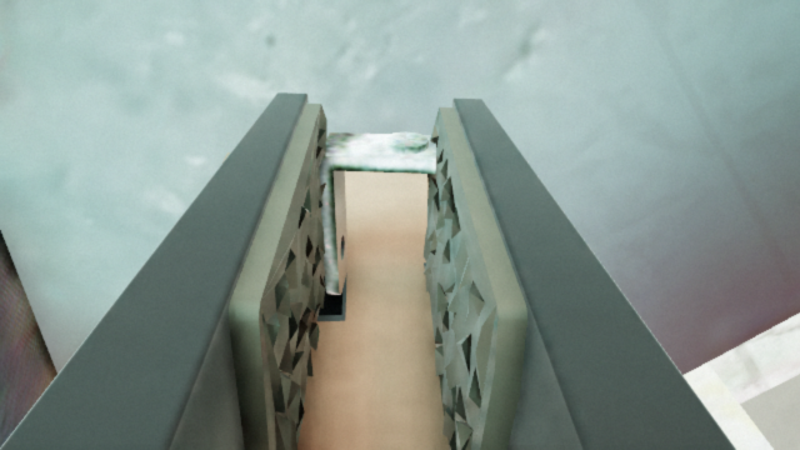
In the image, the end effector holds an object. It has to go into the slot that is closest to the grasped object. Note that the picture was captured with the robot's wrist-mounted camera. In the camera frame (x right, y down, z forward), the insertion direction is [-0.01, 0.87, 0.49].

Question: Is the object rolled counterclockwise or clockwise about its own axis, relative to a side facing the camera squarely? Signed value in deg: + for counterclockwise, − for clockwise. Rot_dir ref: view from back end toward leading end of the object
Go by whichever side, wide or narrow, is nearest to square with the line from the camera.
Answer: -10
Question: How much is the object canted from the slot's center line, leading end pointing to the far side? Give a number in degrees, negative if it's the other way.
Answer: 0
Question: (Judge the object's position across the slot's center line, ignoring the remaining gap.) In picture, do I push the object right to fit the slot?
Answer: No
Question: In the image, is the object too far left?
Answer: No
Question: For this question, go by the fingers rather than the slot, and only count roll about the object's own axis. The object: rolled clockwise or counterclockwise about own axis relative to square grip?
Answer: Clockwise
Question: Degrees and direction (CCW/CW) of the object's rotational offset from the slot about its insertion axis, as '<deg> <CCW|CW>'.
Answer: 7 CW
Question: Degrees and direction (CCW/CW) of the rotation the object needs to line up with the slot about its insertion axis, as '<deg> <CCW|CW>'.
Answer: 7 CCW
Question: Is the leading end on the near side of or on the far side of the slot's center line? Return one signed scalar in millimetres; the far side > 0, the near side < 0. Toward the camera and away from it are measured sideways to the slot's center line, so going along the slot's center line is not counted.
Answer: 0.1
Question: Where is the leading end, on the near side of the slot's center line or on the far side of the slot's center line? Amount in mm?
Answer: Far side, 0.1 mm
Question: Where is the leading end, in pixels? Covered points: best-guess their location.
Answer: (337, 282)
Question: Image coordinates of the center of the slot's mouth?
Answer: (327, 291)
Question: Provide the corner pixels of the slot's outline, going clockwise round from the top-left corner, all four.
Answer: (315, 270), (343, 269), (341, 314), (309, 315)
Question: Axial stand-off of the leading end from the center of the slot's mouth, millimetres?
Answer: 1.4 mm
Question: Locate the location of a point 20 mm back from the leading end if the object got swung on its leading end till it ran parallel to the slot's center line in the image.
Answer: (331, 159)
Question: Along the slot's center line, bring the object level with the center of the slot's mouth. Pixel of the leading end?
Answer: (338, 290)
